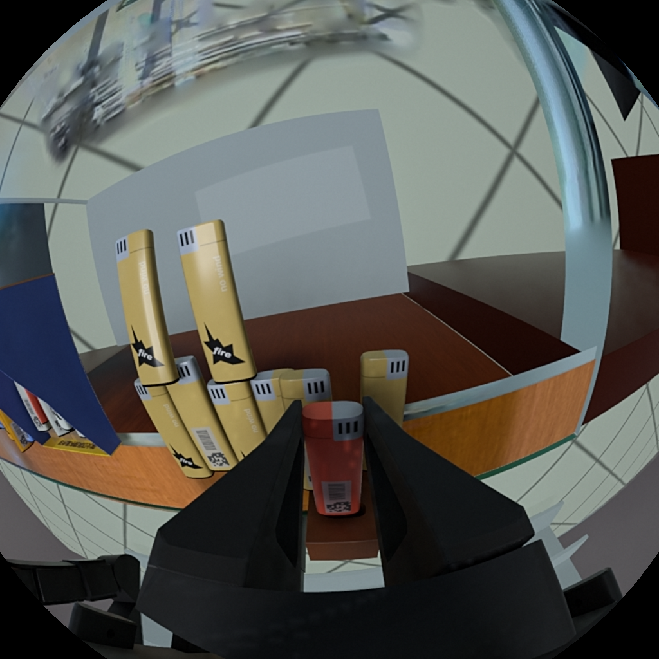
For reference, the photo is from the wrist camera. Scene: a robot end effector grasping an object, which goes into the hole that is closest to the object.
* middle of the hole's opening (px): x=344, y=510
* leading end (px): x=338, y=508
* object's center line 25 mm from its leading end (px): x=336, y=486
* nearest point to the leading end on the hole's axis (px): x=344, y=507

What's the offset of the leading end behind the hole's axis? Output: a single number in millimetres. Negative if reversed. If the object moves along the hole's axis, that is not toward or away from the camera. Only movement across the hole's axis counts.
-0.3

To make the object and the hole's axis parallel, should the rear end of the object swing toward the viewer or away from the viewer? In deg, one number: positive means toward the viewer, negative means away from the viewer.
-6.4

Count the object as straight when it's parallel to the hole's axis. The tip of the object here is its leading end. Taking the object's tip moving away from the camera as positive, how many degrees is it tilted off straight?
6.4°
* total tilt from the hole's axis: 6.4°
